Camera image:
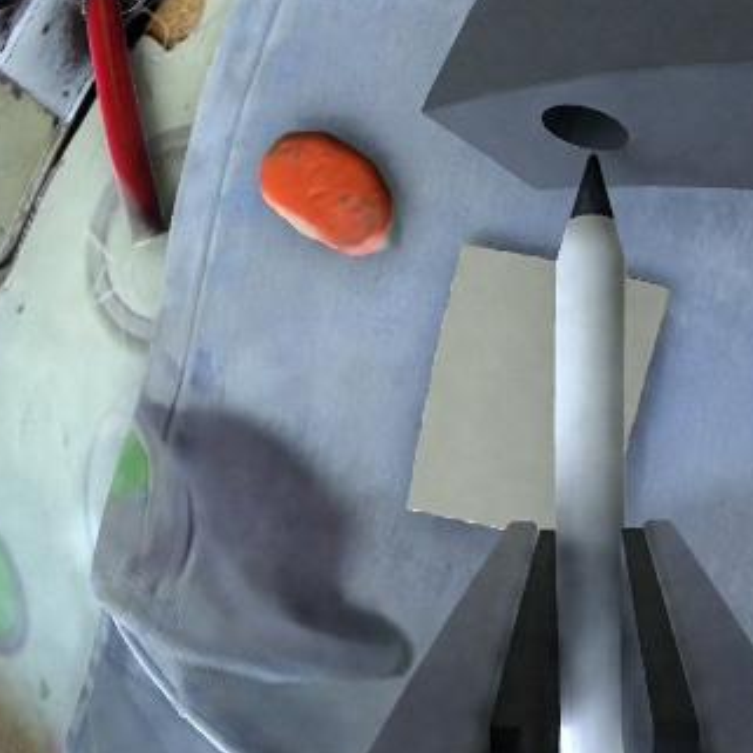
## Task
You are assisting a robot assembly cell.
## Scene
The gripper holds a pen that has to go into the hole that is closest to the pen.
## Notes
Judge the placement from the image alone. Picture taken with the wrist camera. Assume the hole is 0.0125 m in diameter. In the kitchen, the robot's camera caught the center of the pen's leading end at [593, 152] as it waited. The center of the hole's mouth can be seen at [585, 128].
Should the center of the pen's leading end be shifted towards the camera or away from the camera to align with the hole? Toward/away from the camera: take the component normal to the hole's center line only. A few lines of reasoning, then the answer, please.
Leading end at [593, 152], hole at [585, 128]
Gap along the axis ≈ 1.6 mm
Pushed straight in, it lands at [596, 143]
Its miss has a component of 11.1 px away from the camera
Scale that way ≈ 3.09 px/mm
Offset = 11.1 / 3.09 = 3.6 mm
=> Towards
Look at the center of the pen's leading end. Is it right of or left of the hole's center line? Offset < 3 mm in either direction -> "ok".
ok
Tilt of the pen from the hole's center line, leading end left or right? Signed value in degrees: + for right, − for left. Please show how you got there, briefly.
Leading end at [593, 152]
50 mm back along its center line: [590, 483]
If it were straight, that would be at [490, 472]
The difference has a component of 98.6 px right
At about 7.22 px/mm, that's 98.6 / 7.22 = 13.7 mm
Its rear end leans asin(13.7 / 50) = 16° that way, so its leading end points left
=> -16
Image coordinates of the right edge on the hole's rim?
[628, 142]
